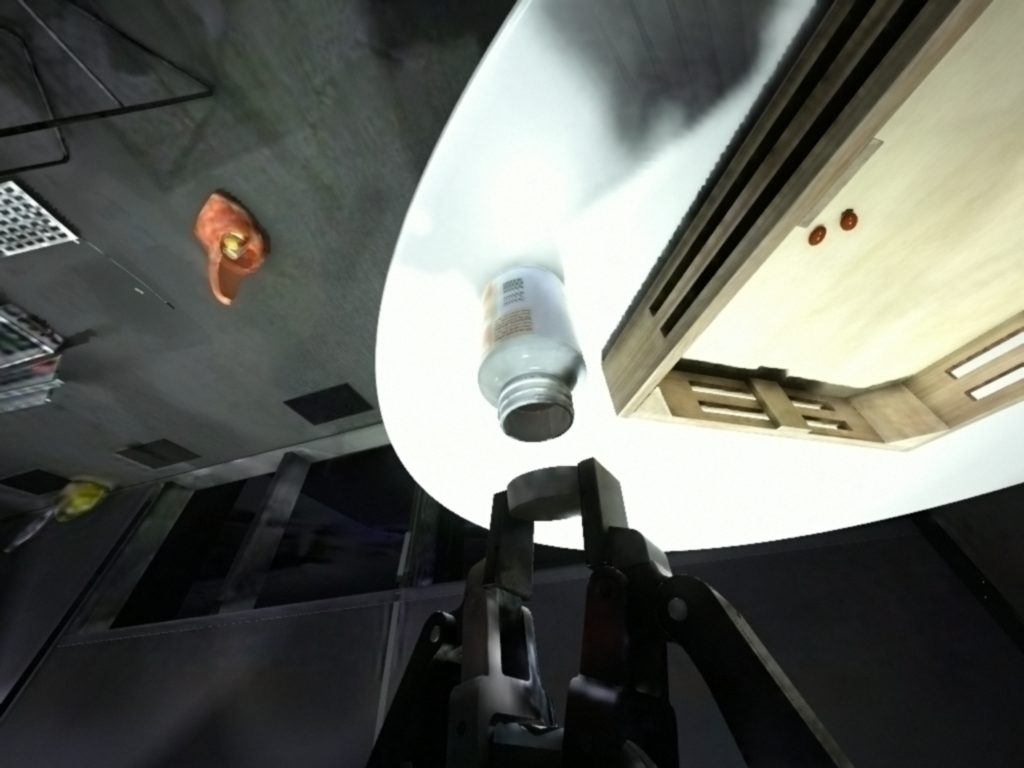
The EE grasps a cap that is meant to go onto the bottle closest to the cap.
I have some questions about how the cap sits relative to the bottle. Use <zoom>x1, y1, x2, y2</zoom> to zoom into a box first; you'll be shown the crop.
<zoom>460, 350, 650, 540</zoom>
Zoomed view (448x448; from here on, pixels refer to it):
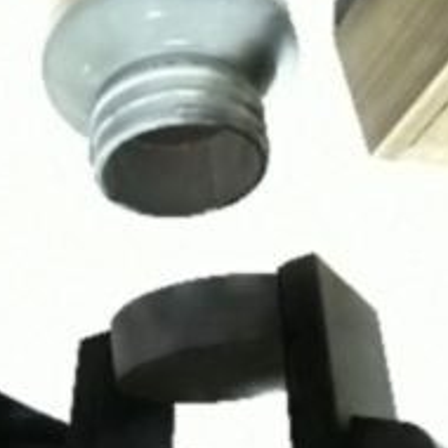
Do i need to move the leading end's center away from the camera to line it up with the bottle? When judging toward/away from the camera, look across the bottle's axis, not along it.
no
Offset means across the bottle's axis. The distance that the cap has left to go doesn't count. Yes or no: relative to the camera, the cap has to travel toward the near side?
Yes
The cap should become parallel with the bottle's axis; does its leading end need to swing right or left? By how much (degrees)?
right, 2°
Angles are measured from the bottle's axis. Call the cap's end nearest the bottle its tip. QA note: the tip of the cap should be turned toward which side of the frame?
Right
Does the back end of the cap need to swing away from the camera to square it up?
No
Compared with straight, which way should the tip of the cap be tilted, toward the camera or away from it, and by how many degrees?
Away from the camera, 6°
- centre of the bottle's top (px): (181, 172)
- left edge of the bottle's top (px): (93, 182)
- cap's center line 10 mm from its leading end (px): (229, 371)
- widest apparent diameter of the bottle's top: 176 px
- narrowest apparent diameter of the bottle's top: 99 px
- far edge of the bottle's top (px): (187, 218)
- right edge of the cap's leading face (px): (331, 300)
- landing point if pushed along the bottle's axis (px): (204, 188)
